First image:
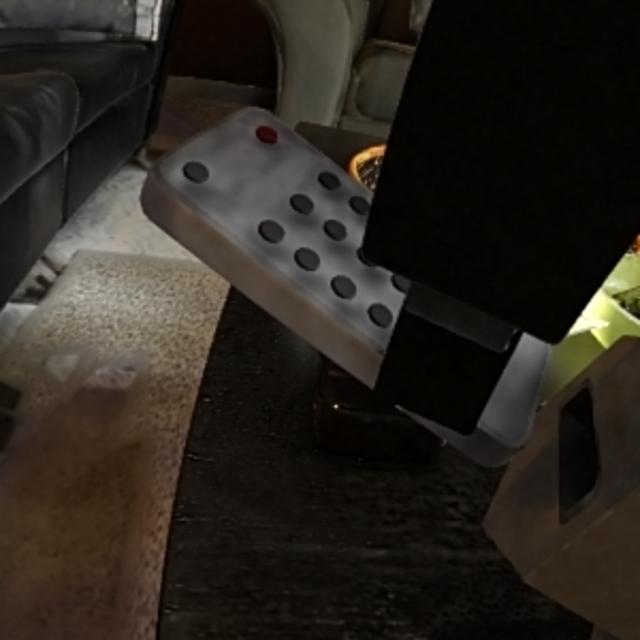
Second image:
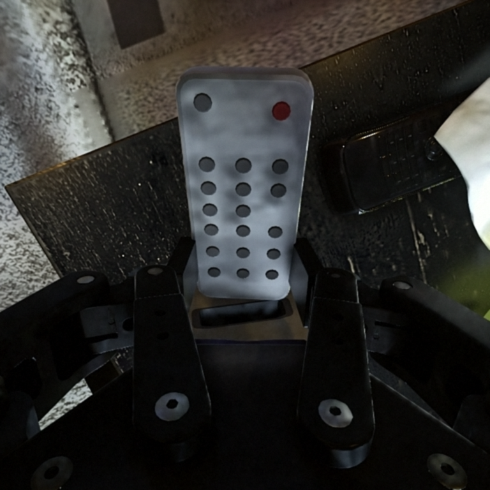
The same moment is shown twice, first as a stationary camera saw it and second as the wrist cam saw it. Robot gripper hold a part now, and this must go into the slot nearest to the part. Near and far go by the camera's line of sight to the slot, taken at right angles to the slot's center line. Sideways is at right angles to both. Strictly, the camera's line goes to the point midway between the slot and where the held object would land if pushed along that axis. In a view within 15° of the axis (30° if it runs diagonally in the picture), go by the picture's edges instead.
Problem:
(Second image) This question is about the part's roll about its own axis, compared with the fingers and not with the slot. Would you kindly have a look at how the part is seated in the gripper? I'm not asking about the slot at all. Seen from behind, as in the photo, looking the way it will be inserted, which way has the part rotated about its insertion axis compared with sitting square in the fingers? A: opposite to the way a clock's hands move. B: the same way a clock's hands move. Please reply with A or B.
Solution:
B
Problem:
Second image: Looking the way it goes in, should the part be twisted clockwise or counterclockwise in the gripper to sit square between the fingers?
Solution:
It should be twisted counterclockwise in the gripper.
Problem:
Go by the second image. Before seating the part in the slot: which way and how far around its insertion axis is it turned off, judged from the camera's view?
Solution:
clockwise 13°
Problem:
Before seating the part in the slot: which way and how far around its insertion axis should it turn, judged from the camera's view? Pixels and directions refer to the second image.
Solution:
counterclockwise 13°
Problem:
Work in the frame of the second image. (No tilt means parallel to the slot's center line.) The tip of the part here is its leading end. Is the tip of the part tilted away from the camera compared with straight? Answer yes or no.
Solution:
no
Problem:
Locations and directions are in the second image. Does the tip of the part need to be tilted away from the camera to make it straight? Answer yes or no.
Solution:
yes
